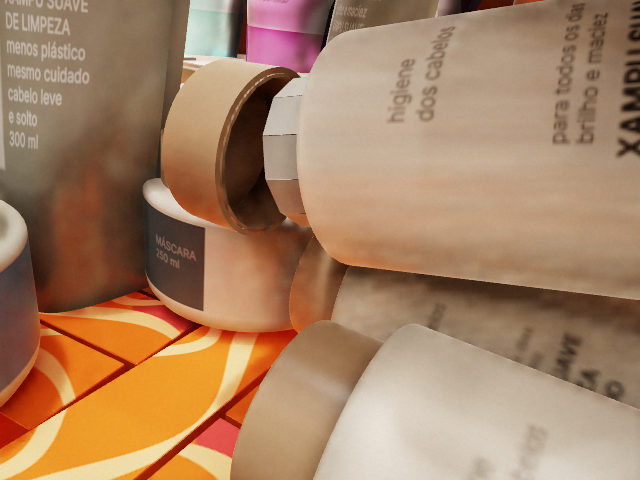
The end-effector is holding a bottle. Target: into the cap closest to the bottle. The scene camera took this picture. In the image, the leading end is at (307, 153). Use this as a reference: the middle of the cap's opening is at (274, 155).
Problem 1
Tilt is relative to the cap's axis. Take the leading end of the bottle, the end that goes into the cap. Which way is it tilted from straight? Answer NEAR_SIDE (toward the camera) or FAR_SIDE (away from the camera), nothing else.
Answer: FAR_SIDE
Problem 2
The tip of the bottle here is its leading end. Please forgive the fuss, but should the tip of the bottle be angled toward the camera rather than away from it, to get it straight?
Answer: Yes
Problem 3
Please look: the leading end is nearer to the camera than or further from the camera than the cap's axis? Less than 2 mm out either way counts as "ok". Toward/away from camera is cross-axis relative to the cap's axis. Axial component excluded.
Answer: Further
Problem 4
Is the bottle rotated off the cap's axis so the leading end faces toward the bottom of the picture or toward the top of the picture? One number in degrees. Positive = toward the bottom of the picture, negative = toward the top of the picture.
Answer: 12
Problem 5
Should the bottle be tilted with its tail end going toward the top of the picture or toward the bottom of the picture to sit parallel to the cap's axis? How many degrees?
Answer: 12 degrees down
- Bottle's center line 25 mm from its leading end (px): (391, 152)
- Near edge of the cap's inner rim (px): (226, 144)
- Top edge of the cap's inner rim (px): (293, 78)
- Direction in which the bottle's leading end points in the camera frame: [-0.85, -0.08, 0.52]
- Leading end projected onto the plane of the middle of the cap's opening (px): (288, 148)
